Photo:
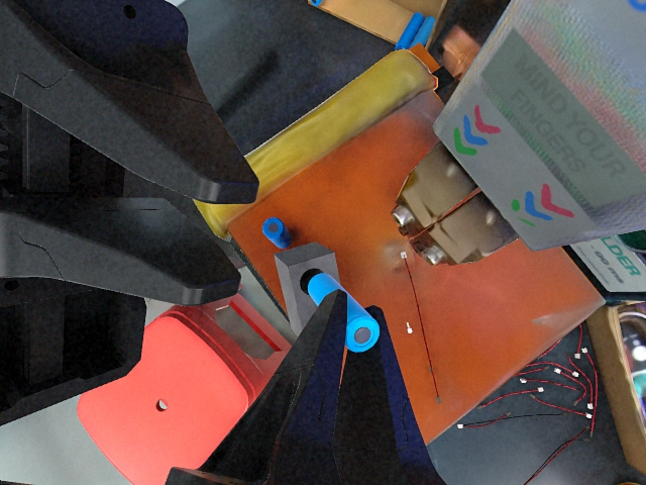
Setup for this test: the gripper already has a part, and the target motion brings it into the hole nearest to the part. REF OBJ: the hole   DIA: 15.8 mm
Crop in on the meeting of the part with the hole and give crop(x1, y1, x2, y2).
crop(260, 230, 380, 350)
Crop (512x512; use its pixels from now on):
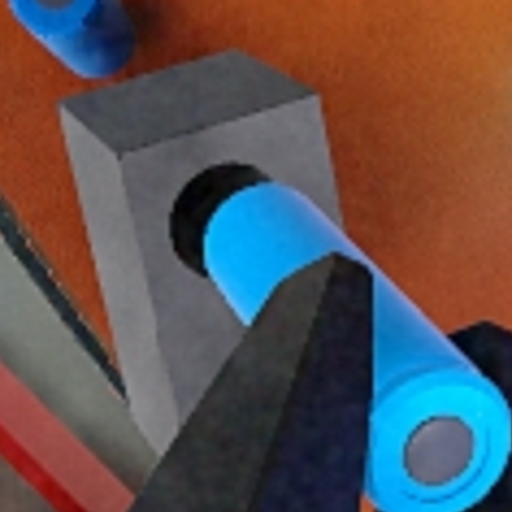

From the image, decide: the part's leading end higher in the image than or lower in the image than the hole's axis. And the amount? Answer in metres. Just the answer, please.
higher, 0.0049 m

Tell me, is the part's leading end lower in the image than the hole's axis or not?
no

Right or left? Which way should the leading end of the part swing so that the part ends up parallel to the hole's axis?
left

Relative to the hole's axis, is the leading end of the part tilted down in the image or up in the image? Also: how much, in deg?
up, 3 degrees

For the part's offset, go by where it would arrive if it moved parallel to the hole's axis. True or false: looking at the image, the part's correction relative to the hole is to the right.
True

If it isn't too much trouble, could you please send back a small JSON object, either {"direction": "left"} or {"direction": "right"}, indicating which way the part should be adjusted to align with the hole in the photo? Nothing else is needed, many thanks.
{"direction": "right"}
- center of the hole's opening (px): x=227, y=221
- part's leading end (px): x=261, y=239
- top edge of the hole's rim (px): x=227, y=162
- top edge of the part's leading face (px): x=262, y=181
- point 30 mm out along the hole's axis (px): x=318, y=297
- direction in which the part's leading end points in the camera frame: [-0.31, -0.24, 0.92]
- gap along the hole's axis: 0.0225 m
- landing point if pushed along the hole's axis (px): x=198, y=188
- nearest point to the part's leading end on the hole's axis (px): x=292, y=276
